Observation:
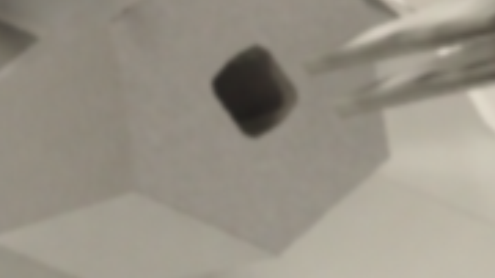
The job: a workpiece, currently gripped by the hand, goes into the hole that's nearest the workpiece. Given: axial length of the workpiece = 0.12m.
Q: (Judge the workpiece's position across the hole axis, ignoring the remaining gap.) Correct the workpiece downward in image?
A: No

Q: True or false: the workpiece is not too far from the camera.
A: True

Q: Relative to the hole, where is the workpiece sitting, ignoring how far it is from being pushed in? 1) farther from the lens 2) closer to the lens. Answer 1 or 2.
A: 2

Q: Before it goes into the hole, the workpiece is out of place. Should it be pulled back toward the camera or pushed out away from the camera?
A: Pushed out
